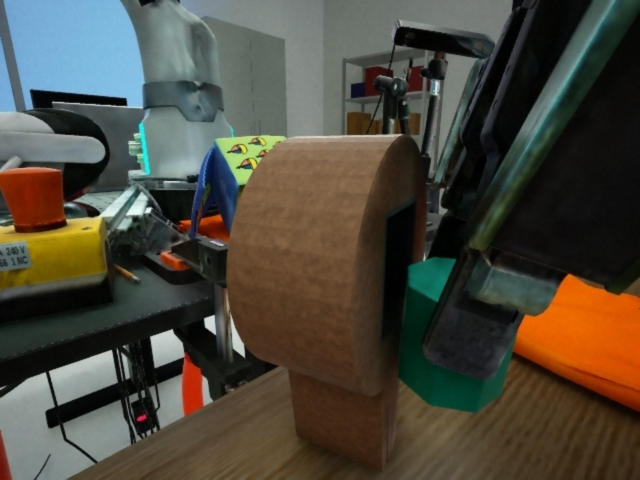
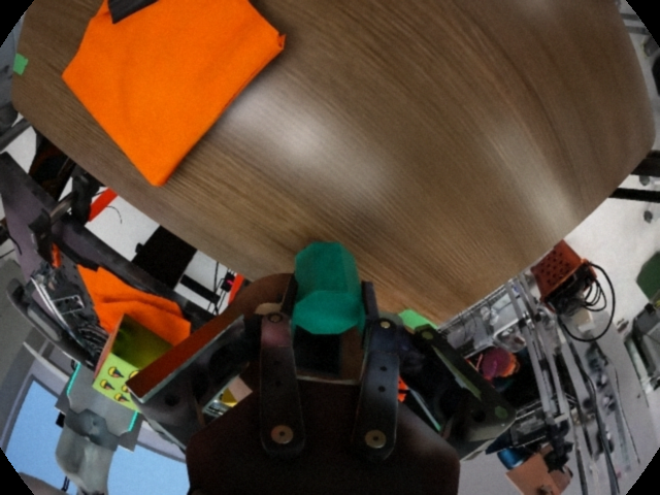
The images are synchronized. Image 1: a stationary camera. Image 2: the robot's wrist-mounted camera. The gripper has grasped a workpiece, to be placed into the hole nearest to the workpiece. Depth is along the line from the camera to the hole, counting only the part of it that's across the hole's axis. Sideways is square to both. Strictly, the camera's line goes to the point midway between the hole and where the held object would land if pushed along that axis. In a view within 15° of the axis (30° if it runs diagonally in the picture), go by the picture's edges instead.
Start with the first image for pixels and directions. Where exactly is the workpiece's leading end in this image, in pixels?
[402, 322]

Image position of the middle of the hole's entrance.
[400, 265]

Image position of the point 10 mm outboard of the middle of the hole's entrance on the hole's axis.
[426, 268]

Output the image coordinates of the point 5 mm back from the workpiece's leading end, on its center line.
[416, 323]

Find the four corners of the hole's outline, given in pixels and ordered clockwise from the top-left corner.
[387, 218], [416, 201], [409, 297], [381, 340]

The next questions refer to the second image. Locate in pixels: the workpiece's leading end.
[324, 307]

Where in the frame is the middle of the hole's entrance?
[307, 334]

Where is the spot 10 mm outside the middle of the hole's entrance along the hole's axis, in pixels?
[312, 326]

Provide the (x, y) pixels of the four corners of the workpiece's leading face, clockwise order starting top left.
[309, 284], [335, 285], [341, 334], [310, 334]

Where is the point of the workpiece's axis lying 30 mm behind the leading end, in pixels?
[328, 273]

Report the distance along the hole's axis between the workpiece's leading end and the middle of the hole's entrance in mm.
4.1 mm

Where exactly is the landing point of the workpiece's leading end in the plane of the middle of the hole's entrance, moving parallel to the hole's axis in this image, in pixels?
[321, 311]

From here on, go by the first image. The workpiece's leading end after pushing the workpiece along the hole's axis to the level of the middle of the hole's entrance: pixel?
[392, 319]

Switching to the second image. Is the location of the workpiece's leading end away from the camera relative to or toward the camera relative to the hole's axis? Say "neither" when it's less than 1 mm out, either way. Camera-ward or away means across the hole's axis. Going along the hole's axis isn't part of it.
away

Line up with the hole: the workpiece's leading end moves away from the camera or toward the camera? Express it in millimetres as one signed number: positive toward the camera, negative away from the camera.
21.5

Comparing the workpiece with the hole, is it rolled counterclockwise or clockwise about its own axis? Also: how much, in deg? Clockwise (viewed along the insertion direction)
counterclockwise, 7 degrees

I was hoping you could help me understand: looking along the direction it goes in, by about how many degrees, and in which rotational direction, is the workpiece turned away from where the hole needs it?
7° counterclockwise

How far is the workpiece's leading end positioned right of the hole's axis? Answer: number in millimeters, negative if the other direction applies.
0.2

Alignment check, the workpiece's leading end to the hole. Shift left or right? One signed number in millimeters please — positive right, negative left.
-0.2

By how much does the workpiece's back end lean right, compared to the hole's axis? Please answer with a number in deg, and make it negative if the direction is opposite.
-15
